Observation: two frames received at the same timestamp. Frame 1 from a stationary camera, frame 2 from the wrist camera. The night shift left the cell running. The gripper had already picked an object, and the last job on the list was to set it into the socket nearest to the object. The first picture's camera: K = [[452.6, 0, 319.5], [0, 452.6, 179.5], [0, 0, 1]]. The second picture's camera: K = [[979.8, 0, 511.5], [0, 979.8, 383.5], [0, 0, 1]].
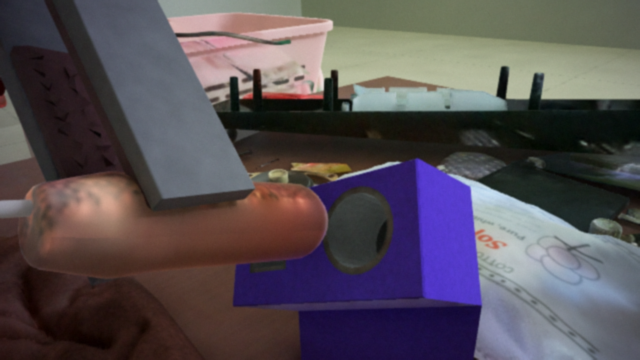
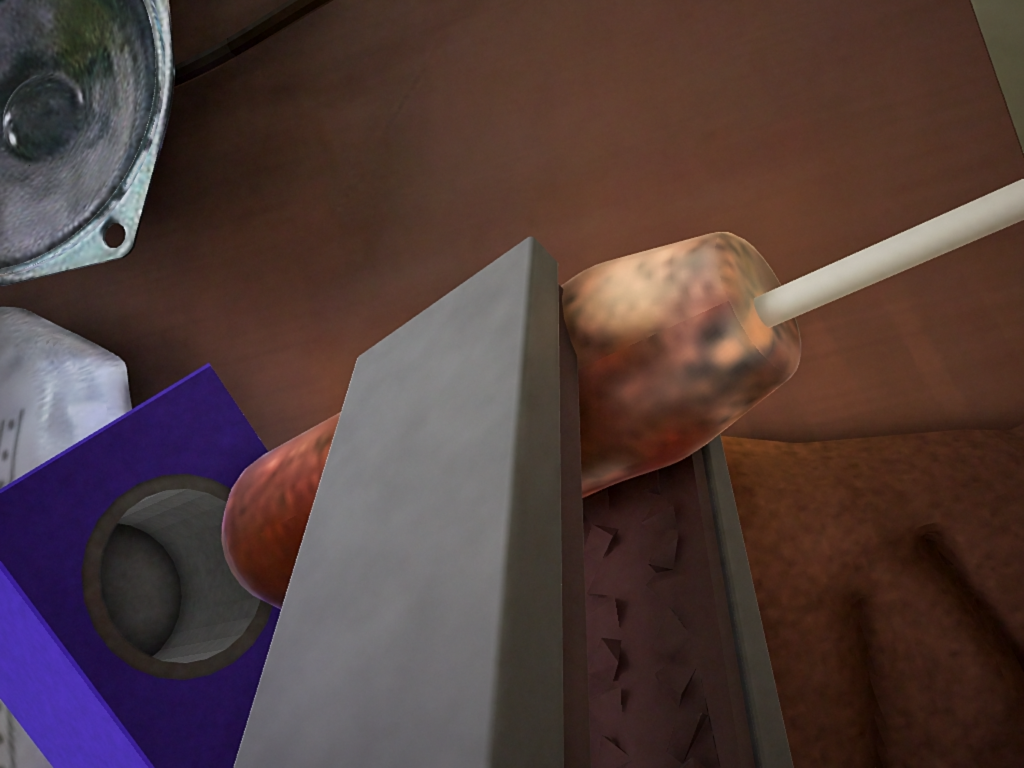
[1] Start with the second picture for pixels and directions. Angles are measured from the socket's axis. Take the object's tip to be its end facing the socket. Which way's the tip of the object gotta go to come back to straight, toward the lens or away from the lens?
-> Away
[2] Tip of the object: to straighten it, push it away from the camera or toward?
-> Away
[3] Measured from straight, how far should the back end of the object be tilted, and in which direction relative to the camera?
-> 11°, toward the camera
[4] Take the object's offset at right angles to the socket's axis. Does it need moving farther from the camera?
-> No.
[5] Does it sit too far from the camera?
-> Yes.
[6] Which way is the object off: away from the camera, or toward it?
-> away
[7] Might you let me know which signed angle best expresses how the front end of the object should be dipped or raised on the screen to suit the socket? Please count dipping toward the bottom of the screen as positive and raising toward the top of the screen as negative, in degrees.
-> -6°
